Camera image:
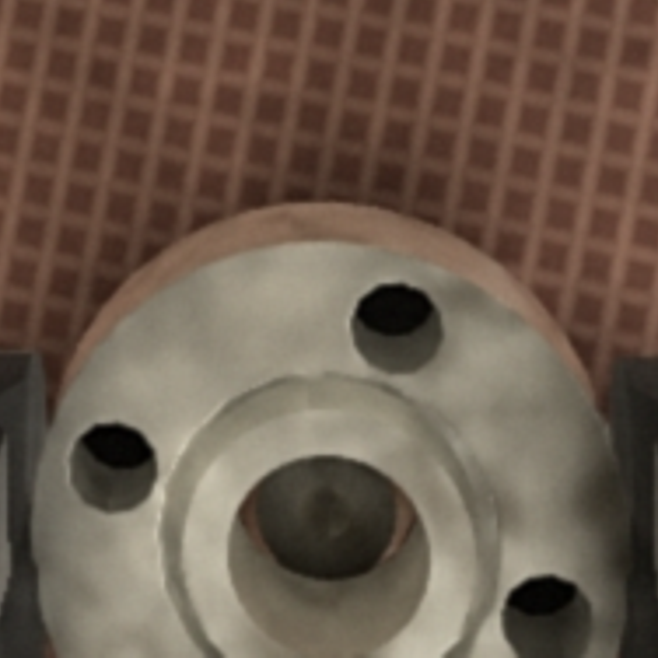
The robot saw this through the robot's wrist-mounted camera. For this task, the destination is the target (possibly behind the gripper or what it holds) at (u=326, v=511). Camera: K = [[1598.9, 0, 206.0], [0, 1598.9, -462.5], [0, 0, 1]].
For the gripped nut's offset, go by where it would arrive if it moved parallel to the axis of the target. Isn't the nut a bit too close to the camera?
Yes

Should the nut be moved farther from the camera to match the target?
Yes

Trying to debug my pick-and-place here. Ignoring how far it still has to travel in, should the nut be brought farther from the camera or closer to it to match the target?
Farther
